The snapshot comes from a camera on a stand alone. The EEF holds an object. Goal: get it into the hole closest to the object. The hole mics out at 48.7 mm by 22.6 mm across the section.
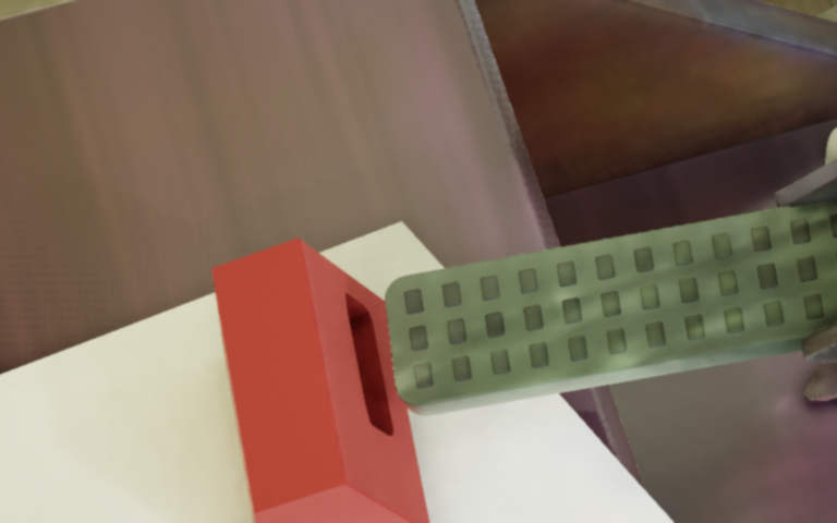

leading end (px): [394, 350]
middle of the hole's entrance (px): [369, 365]
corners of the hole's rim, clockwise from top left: [343, 290], [370, 309], [395, 440], [368, 423]
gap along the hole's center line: 12.0 mm
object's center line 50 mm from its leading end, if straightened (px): [530, 304]
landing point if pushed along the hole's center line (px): [362, 361]
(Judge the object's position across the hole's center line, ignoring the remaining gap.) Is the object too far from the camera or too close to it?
Too close to the camera, by 6.1 mm.
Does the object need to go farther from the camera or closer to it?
Farther from the camera, by 6.1 mm.
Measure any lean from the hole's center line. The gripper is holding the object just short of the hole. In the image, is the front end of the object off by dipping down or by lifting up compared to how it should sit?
up
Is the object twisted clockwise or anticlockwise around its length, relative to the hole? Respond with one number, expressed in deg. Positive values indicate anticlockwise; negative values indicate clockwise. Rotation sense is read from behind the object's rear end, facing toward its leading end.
3.1
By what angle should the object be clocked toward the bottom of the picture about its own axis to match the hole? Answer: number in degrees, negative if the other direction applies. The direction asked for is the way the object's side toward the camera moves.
-3.1
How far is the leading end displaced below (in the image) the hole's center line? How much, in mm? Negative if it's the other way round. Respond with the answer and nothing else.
-2.1
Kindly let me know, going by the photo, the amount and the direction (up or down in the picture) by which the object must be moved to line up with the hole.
Down, 2.1 mm
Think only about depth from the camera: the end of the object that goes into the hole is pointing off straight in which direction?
Toward the camera
